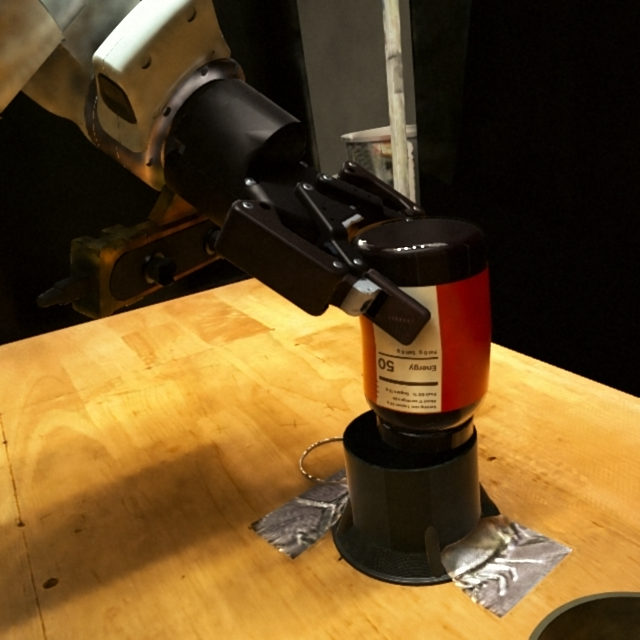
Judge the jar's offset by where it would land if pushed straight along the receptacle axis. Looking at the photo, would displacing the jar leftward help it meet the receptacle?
Yes
